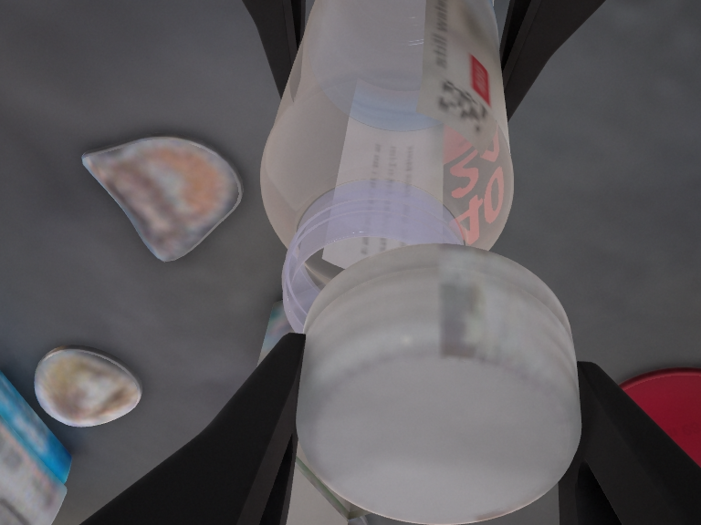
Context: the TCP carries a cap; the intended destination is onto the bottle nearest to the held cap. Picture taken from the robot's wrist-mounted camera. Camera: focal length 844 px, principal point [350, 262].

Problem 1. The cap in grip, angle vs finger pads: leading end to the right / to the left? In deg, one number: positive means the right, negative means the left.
0

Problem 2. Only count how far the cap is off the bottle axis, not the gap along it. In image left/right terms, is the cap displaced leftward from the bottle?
No

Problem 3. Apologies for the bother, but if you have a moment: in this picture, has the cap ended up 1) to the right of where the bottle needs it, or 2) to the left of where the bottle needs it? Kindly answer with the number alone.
1

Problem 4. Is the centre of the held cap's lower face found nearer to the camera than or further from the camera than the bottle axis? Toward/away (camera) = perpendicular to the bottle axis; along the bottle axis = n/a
Nearer

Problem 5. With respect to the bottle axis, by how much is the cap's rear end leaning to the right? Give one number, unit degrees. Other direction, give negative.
1

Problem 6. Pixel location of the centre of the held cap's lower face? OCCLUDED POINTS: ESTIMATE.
[435, 345]

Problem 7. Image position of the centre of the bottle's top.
[373, 306]

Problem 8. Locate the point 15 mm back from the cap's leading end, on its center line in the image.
[436, 416]

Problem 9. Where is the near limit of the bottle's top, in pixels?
[376, 231]

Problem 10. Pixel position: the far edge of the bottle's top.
[370, 372]

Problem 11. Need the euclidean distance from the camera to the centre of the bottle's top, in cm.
16.0 cm

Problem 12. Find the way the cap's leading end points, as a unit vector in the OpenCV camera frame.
[0.07, -0.60, 0.79]

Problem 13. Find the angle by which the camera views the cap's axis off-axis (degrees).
43°

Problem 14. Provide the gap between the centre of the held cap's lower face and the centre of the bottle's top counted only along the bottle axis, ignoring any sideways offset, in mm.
23.3 mm

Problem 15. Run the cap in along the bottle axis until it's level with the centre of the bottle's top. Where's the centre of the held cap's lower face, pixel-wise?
[436, 257]

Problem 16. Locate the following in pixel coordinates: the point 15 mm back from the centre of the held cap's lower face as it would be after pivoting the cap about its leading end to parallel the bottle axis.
[433, 417]

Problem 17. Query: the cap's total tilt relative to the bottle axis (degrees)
1°
